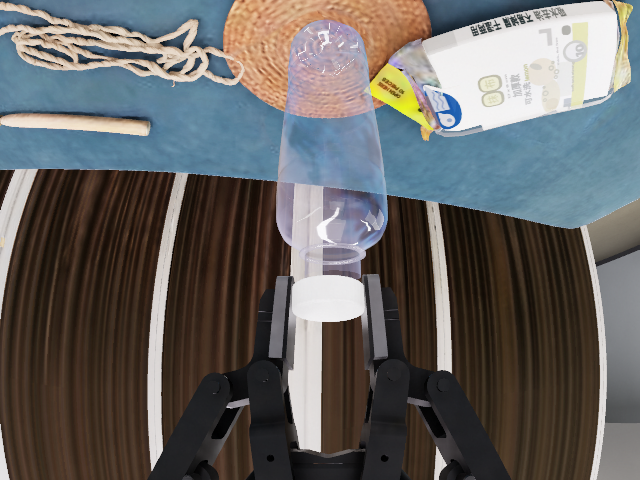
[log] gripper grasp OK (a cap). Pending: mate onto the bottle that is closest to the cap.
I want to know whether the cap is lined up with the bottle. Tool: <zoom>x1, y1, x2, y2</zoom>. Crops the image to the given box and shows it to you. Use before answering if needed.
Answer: <zoom>260, 230, 390, 360</zoom>
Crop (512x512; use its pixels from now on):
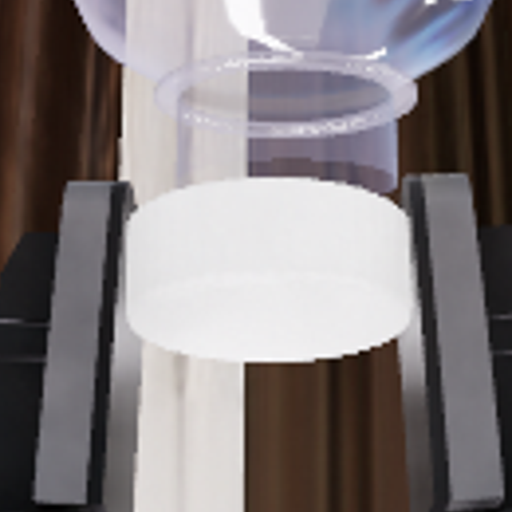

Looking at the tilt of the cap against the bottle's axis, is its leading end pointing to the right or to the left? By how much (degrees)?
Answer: 0°

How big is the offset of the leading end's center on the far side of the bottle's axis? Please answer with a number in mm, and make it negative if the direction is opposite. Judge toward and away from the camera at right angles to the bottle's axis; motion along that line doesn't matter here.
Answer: -2.4

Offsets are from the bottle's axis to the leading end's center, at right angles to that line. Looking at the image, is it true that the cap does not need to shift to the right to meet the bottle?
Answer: No

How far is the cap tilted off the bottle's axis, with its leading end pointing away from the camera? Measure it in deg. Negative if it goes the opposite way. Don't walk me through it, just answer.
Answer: 11
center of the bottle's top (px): (285, 104)
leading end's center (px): (268, 233)
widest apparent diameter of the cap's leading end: 286 px
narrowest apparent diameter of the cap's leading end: 103 px
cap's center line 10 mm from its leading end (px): (268, 319)
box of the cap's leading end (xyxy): [125, 176, 411, 279]
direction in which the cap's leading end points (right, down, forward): [0.00, -0.86, 0.51]
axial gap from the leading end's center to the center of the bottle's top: 15.7 mm
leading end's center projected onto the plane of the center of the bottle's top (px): (267, 98)
